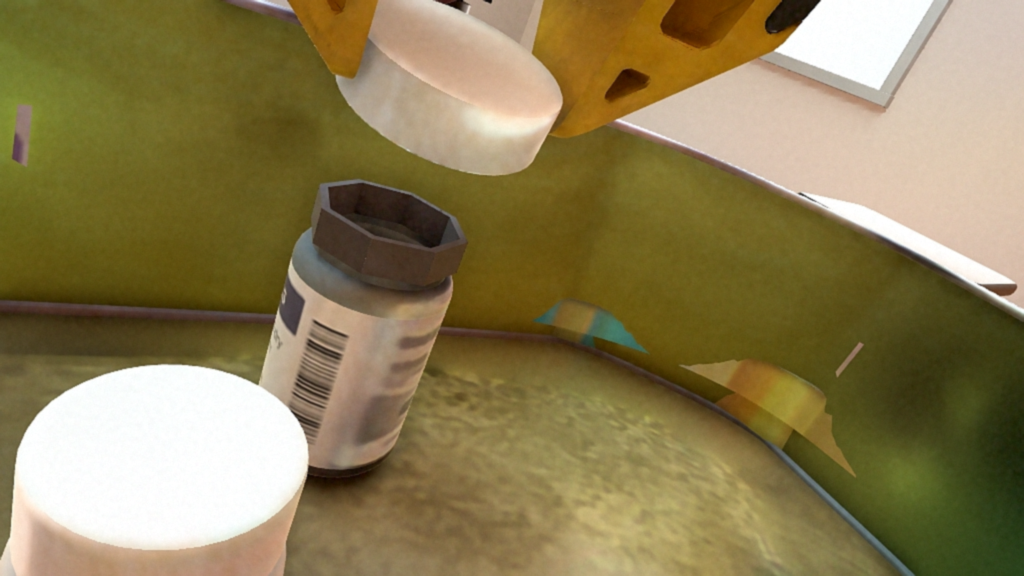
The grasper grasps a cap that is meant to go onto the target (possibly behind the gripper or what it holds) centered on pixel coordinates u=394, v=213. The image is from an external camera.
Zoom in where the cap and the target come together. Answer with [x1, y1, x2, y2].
[280, 0, 720, 440]
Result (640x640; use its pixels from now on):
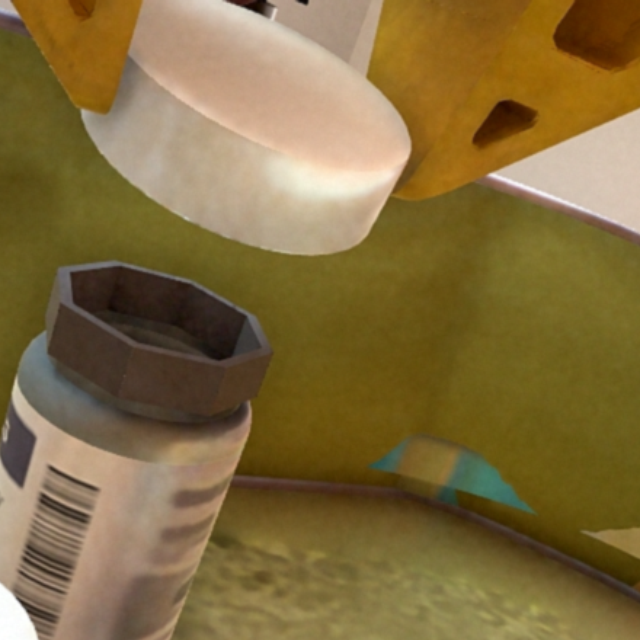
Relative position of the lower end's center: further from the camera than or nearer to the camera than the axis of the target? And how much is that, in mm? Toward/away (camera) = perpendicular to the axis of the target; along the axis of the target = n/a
nearer, 5 mm
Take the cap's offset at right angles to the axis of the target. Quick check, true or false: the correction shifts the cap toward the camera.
False
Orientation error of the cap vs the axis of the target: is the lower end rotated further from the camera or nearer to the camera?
further
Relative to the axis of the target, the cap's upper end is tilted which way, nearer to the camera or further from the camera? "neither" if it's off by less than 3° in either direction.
nearer
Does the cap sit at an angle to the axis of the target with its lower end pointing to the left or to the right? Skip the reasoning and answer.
left
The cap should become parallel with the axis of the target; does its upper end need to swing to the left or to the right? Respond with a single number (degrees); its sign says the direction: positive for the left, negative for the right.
4
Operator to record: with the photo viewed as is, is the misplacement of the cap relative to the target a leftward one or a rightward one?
Rightward
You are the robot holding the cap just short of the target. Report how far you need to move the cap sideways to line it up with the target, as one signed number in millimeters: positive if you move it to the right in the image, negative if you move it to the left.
-2 mm
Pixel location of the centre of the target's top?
[166, 310]
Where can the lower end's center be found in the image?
[232, 161]
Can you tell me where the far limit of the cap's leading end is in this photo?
[252, 106]
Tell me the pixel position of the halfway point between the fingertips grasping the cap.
[242, 146]
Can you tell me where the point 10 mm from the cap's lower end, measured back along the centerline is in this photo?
[268, 77]
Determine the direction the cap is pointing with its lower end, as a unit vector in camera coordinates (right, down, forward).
[-0.43, 0.69, 0.58]
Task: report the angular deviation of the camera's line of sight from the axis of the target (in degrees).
69°
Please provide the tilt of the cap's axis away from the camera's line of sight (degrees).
65°
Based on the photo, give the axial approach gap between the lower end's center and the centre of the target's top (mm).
21 mm
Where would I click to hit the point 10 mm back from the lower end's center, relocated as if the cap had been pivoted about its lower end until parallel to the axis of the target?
[263, 69]
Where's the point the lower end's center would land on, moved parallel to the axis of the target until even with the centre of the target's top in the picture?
[176, 331]
